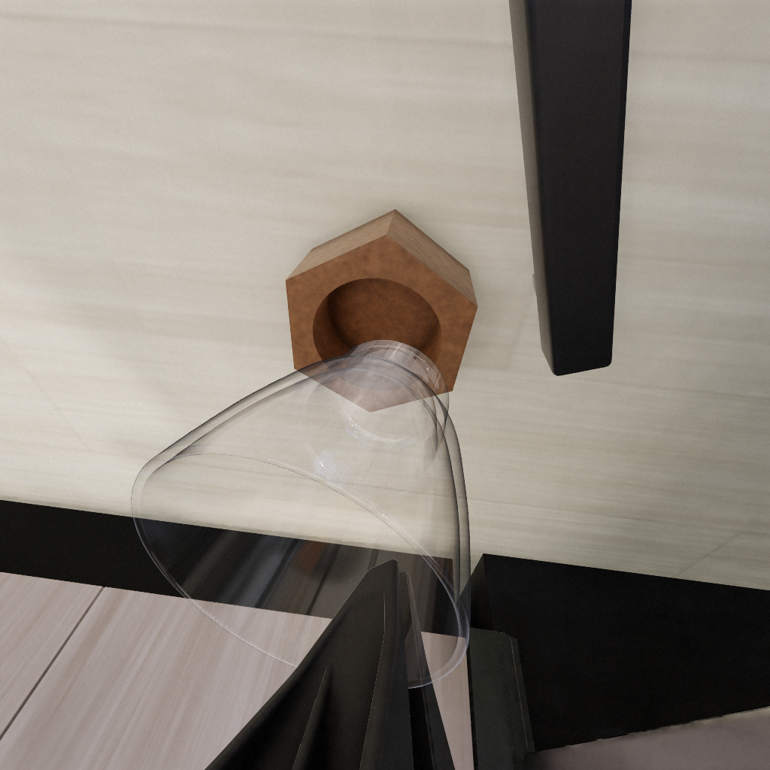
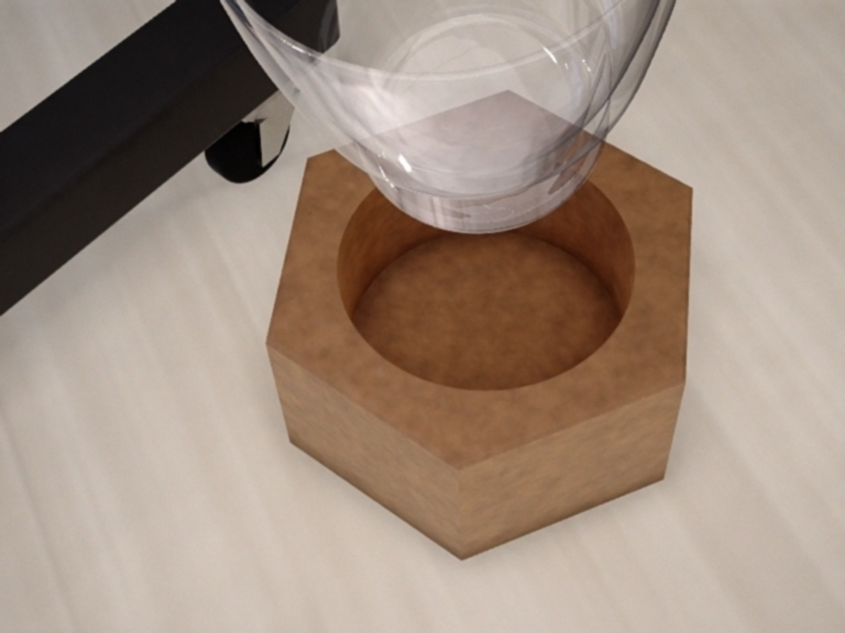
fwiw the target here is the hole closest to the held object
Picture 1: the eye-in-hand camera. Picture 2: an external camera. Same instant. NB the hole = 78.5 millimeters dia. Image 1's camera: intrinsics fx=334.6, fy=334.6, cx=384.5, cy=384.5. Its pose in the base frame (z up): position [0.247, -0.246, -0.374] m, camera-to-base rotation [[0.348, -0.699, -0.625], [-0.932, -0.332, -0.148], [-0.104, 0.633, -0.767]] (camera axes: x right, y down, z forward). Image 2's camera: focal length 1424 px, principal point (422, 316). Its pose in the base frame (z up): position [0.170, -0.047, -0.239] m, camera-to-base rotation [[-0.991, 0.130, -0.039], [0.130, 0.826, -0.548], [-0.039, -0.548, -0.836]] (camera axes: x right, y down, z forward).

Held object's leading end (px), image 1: (389, 394)
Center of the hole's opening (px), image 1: (376, 341)
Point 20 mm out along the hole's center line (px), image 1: (372, 360)
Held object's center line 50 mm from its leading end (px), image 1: (356, 457)
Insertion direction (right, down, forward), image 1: [0.10, -0.63, 0.77]
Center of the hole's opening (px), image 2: (485, 262)
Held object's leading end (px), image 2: (481, 120)
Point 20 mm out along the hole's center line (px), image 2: (485, 216)
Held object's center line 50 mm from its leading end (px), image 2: (464, 10)
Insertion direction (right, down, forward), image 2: [0.04, 0.55, 0.84]
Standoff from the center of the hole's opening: 41.4 mm
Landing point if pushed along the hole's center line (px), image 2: (482, 222)
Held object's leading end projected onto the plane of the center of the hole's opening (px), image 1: (395, 350)
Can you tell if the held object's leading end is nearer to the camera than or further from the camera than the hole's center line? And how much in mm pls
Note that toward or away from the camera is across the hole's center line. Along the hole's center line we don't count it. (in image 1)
Further, 3.9 mm
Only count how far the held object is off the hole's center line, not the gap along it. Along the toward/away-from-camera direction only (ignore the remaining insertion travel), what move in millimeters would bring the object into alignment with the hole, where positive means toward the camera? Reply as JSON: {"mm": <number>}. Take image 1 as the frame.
{"mm": 3.9}
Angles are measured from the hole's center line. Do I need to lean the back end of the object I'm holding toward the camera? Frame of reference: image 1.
No.
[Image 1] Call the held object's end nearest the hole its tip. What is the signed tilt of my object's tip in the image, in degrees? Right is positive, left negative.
11°
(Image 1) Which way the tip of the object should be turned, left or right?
It should be turned to the left.
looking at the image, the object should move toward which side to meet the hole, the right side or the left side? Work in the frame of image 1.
the left side
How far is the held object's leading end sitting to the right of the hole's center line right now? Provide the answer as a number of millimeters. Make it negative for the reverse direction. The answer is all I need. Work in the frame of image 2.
-0.7
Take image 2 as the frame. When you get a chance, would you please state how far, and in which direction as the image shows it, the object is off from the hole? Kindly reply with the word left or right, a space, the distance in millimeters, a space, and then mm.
left 0.7 mm
